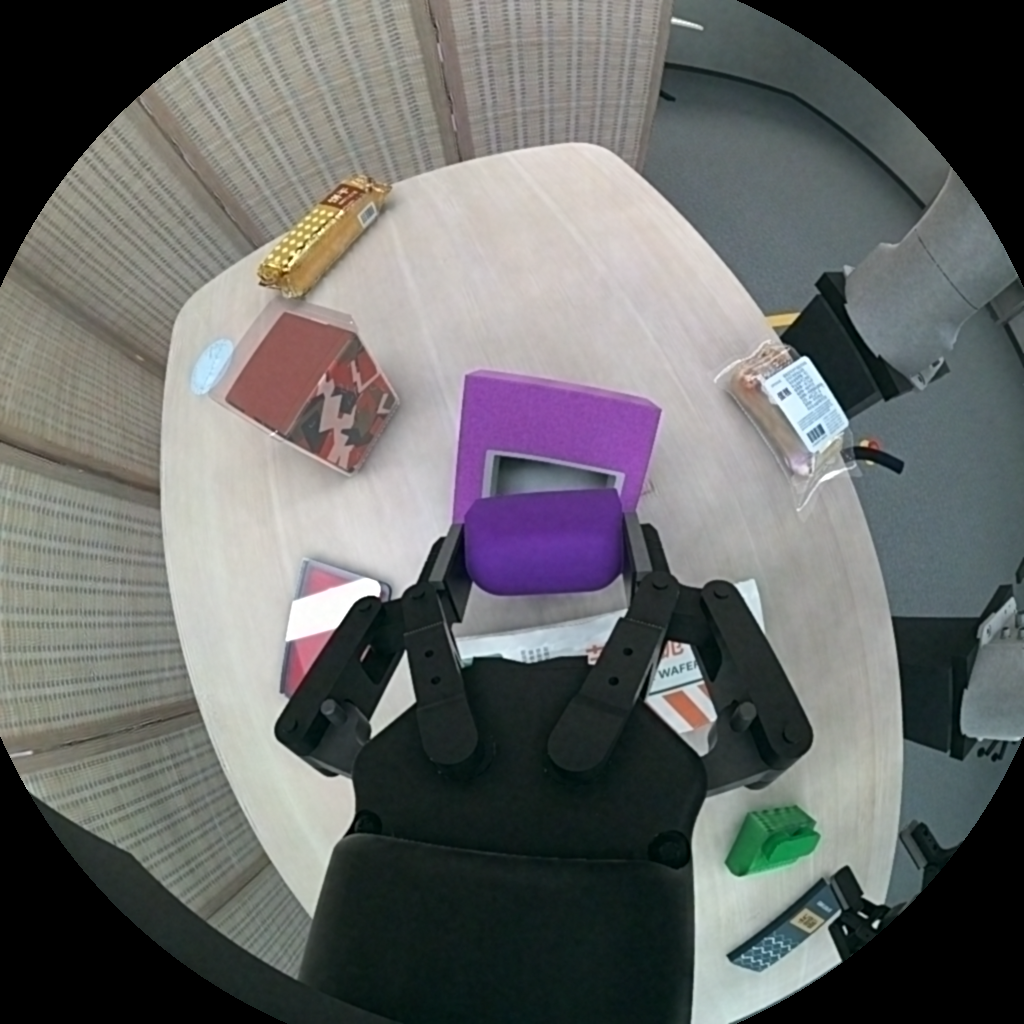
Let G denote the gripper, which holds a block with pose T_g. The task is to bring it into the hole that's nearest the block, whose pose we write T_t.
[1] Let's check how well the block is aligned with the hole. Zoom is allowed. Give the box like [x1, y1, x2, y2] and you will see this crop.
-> [440, 400, 660, 620]
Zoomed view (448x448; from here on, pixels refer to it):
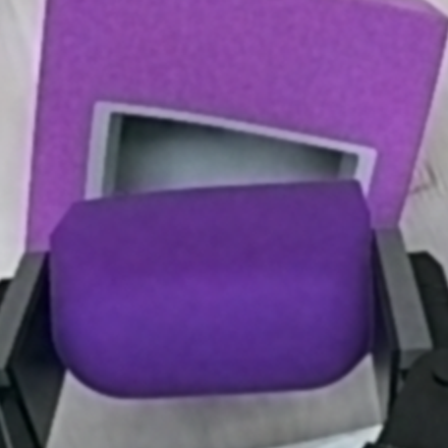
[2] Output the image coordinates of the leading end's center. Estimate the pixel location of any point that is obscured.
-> [220, 251]
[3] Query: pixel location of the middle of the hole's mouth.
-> [225, 190]
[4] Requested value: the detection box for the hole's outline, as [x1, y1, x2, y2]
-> [96, 108, 361, 267]
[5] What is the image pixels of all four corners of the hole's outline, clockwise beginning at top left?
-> [110, 108], [361, 153], [332, 267], [96, 225]
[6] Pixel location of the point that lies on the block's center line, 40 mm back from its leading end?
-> [208, 347]
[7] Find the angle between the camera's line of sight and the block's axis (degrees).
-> 24.6°
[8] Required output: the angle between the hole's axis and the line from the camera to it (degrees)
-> 22.4°
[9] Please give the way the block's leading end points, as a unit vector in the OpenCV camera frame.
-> [0.14, -0.38, 0.91]
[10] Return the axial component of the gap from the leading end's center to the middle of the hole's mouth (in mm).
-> 37 mm
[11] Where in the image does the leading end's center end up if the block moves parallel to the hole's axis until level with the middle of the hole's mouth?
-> [226, 188]
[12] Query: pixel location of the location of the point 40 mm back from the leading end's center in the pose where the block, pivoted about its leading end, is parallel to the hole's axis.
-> [209, 355]
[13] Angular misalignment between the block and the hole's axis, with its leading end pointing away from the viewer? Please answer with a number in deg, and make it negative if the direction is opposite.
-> 2.4
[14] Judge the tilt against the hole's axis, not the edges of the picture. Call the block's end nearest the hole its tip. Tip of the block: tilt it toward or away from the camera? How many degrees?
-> Toward, 2.4°
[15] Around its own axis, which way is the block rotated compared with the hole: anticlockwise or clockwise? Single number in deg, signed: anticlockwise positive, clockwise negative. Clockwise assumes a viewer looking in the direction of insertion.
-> 15.3
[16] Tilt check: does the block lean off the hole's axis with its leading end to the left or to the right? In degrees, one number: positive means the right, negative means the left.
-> 0.5
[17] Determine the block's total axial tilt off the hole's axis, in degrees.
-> 2.4°
